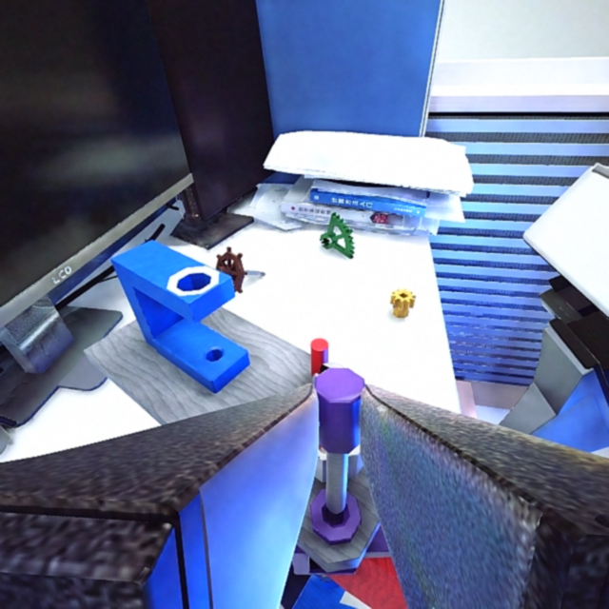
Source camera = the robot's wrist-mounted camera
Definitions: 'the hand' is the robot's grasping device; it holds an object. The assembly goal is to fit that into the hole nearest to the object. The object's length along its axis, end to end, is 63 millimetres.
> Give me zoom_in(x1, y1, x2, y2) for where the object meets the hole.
zoom_in(280, 430, 390, 540)
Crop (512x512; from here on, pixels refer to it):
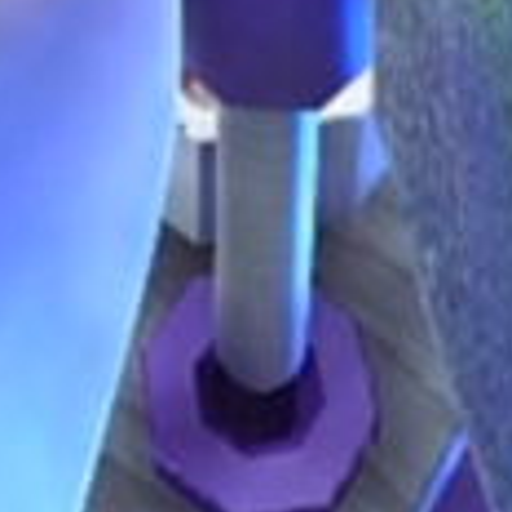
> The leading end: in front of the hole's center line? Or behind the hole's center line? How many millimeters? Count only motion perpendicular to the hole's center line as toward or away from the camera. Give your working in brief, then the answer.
Leading end at (259, 367), hole at (258, 385)
Gap along the axis ≈ 1.9 mm
Pushed straight in, it lands at (258, 377)
Its miss has a component of 7.5 px away from the viewer
Scale that way ≈ 13.61 px/mm
Offset = 7.5 / 13.61 = 0.6 mm
Answer: Behind, 0.6 mm
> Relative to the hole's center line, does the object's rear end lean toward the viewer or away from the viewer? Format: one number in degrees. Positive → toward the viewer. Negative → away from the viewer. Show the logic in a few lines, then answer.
Leading end at (259, 367)
30 mm back along its center line: (266, 131)
If it were straight, that would be at (269, 179)
The difference has a component of 49.3 px away from the viewer
At about 14.26 px/mm, that's 49.3 / 14.26 = 3.5 mm
Its rear end leans asin(3.5 / 30) = 7° that way, so its leading end points toward the viewer
Answer: -7
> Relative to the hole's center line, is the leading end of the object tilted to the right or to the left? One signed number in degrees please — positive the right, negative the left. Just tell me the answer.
1
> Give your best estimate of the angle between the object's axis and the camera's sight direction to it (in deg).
28°
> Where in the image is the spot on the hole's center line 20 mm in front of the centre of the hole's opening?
(265, 269)
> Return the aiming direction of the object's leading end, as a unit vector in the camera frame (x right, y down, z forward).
[0.03, 0.85, 0.53]
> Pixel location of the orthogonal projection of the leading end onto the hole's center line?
(259, 374)
